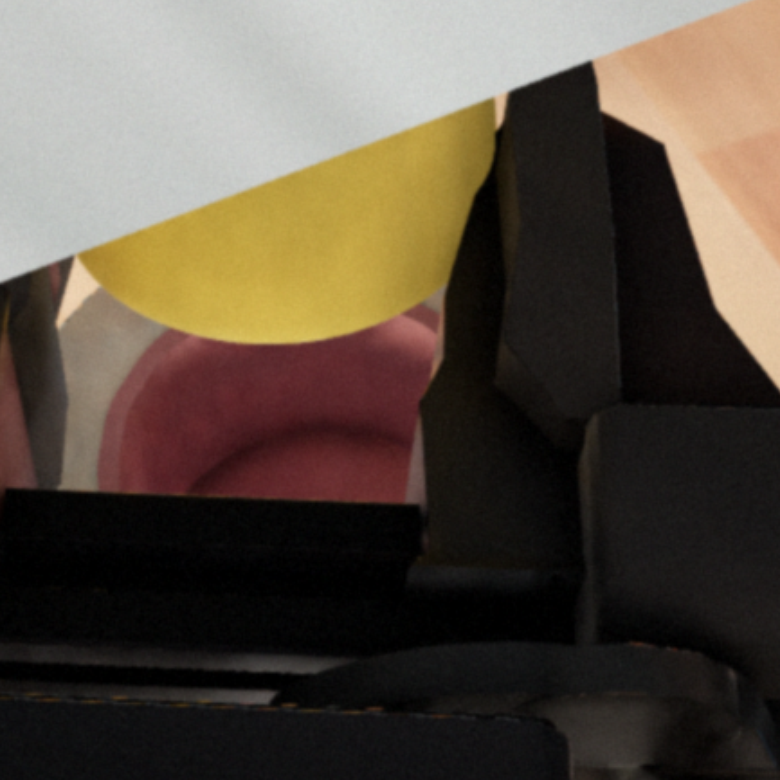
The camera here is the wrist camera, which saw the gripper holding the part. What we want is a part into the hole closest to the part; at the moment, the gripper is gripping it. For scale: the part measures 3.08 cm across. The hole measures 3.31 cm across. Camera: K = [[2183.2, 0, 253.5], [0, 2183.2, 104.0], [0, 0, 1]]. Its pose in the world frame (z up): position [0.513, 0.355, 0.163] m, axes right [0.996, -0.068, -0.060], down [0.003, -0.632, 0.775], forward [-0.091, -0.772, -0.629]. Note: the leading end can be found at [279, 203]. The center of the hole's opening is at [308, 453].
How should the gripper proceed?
Tilt the part's rear end 10° closer to the camera, pivoting on its leading end. Move the part 3.8 mm farther from the camera. Then guide it straight in.
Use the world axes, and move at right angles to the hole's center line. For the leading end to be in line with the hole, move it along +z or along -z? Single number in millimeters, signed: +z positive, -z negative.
-3.9
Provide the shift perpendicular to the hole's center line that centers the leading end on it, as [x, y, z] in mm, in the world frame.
[-0.2, 0.0, -3.9]
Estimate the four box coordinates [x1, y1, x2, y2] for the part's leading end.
[70, 67, 491, 359]
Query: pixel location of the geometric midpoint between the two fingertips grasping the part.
[280, 22]
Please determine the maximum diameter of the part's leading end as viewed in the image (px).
422 px
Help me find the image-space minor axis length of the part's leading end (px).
289 px
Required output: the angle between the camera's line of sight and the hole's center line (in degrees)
30°
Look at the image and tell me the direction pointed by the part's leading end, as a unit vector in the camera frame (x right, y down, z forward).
[0.06, 0.76, 0.65]
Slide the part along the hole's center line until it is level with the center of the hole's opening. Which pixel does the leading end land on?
[308, 493]
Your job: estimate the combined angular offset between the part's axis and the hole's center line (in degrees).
10°
